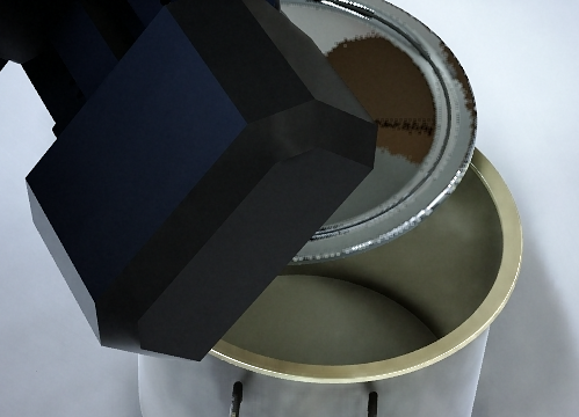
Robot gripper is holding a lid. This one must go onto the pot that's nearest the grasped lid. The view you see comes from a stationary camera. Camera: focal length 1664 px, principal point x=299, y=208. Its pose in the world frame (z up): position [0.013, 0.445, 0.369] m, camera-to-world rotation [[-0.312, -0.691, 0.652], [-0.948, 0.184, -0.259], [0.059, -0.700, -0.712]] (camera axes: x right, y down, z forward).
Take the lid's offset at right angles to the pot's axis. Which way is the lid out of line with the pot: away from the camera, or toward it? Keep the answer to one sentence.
It is out of line away from the camera.

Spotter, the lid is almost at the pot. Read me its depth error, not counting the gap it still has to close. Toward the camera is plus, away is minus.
-31.5 mm

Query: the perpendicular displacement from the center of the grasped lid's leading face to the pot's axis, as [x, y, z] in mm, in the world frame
[-33.9, -0.3, 0.0]

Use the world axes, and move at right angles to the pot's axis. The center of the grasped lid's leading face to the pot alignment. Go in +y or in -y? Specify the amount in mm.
-y, 0.3 mm

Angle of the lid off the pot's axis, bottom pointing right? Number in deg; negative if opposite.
+2

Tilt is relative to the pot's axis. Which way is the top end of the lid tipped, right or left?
It's tipped left.

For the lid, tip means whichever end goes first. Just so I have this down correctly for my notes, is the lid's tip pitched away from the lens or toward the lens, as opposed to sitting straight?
Away

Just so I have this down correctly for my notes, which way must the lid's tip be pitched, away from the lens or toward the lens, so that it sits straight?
Toward

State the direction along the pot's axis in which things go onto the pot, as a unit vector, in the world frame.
[0.00, 0.00, -1.00]

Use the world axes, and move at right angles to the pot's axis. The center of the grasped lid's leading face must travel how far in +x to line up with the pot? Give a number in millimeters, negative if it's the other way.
-33.9
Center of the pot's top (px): x=320, y=220
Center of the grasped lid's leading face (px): x=277, y=113
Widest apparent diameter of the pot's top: 407 px
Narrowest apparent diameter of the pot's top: 291 px
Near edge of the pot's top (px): x=310, y=380
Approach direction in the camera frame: [-0.06, 0.70, 0.71]
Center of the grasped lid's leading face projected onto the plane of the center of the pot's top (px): x=277, y=127
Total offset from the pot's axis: 33.9 mm
